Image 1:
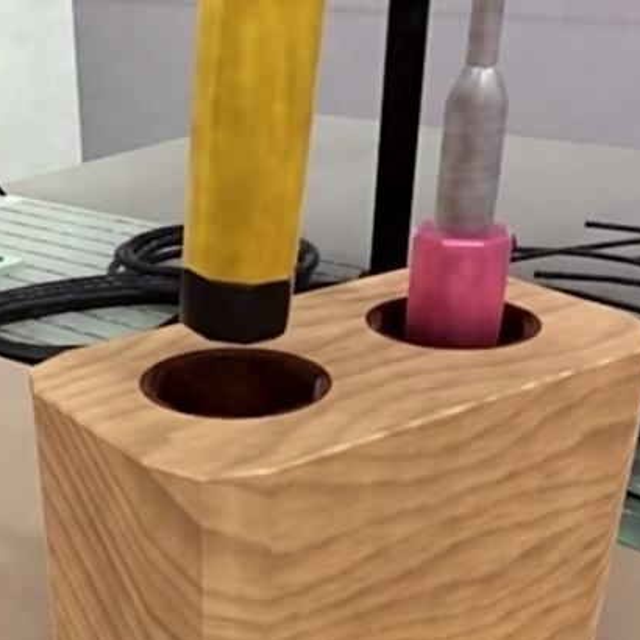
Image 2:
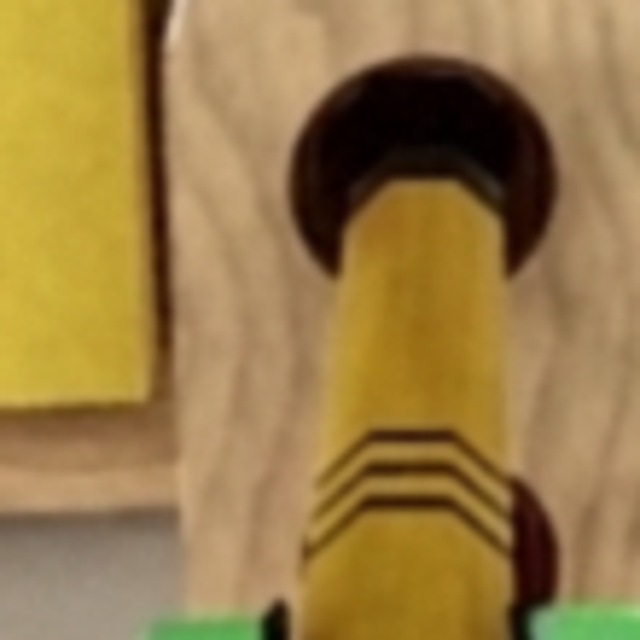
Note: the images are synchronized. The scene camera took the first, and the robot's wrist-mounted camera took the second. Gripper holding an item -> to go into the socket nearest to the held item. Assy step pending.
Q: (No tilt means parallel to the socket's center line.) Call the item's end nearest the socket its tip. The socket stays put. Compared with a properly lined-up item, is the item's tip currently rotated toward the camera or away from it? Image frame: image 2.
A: The tip is rotated 3° toward the camera.
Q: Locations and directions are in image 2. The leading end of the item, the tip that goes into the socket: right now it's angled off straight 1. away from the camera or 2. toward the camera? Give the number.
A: 2
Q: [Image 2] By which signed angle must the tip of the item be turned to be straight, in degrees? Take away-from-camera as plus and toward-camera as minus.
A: +3°
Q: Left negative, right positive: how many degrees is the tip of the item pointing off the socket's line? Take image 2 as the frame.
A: 4°
